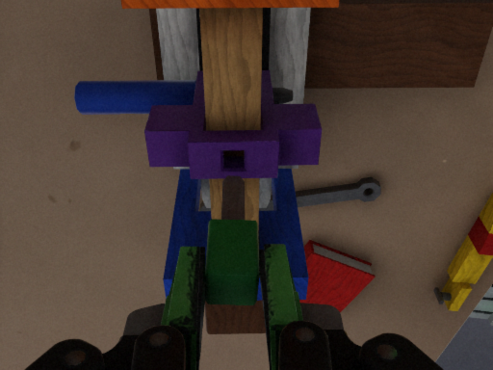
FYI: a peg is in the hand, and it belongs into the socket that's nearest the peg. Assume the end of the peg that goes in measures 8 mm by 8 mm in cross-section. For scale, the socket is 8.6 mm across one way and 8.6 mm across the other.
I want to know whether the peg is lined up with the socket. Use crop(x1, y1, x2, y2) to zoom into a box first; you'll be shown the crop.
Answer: crop(170, 130, 280, 240)
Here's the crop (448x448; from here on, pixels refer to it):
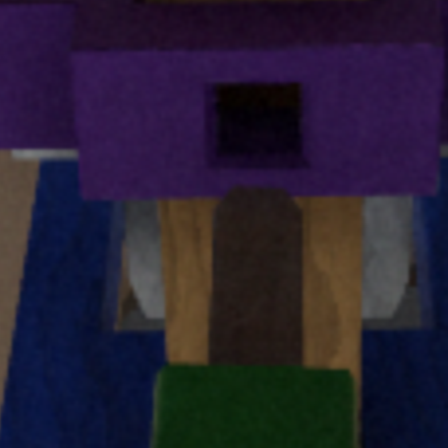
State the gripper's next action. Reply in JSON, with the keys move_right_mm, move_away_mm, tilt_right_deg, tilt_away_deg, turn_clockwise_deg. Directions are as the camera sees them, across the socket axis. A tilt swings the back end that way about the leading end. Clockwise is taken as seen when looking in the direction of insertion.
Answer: {"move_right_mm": 0.0, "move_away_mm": -0.3, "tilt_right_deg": 0, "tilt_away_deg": -3, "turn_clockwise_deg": -3}
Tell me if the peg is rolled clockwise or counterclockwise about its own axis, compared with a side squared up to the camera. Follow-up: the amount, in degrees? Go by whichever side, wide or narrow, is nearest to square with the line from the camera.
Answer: clockwise, 1°
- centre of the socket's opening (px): [258, 125]
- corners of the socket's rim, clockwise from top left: [209, 85], [305, 84], [306, 163], [212, 164]
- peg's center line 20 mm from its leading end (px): [255, 355]
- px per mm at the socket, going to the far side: 8.4
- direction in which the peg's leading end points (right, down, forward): [-0.01, -0.64, 0.77]
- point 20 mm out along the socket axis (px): [257, 250]
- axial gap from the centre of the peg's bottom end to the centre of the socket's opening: 13.0 mm
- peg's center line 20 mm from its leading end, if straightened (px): [256, 346]
